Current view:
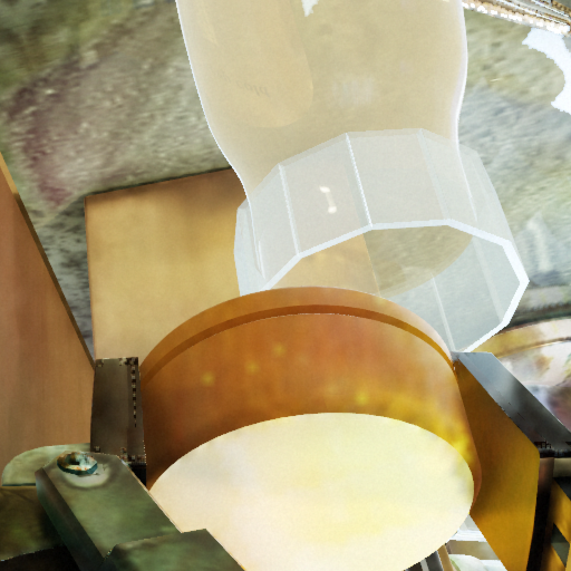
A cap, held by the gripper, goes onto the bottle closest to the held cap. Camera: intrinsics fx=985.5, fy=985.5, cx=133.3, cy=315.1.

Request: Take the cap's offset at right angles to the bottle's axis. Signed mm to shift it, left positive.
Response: -18.7 mm
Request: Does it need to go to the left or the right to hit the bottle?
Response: right
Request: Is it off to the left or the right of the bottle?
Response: left
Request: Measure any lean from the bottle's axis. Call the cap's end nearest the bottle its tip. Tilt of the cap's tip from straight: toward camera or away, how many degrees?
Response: Away, 10°
